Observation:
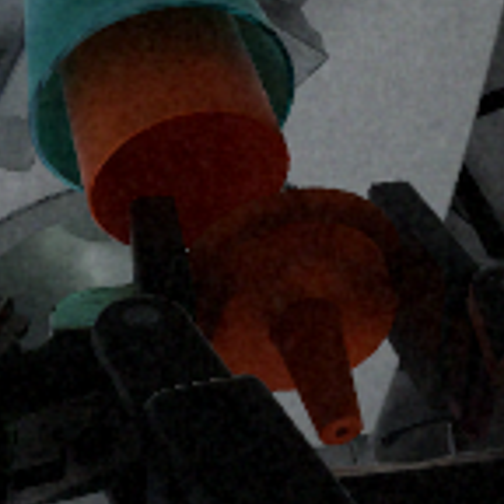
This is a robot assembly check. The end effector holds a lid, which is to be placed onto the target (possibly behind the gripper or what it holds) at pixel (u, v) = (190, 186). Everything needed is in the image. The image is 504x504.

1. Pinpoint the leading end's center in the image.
(288, 278)

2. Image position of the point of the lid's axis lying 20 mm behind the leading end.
(322, 376)

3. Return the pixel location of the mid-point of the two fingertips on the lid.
(268, 240)

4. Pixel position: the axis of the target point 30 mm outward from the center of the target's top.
(233, 331)

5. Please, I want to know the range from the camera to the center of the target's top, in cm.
17.3 cm

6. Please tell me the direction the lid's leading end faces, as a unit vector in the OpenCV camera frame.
[-0.08, -0.57, 0.82]

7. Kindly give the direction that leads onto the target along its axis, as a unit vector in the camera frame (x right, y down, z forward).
[-0.13, -0.68, 0.72]

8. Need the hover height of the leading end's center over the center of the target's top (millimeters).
24

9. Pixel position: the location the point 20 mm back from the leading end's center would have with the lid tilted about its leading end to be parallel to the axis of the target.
(326, 388)

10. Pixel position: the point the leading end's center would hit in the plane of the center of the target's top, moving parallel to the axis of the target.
(248, 164)

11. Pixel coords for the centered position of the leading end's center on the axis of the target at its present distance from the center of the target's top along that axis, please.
(225, 302)

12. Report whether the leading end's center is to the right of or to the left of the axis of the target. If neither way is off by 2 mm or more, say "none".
Right

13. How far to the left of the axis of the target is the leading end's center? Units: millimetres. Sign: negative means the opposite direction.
-10

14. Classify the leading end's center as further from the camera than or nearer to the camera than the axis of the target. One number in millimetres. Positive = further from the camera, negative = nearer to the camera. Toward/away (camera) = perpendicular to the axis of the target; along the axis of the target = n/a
-1

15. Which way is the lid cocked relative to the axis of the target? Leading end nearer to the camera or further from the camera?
Further

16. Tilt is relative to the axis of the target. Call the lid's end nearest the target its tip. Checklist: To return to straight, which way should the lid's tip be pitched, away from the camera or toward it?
The tip should be pitched 9° toward the camera.
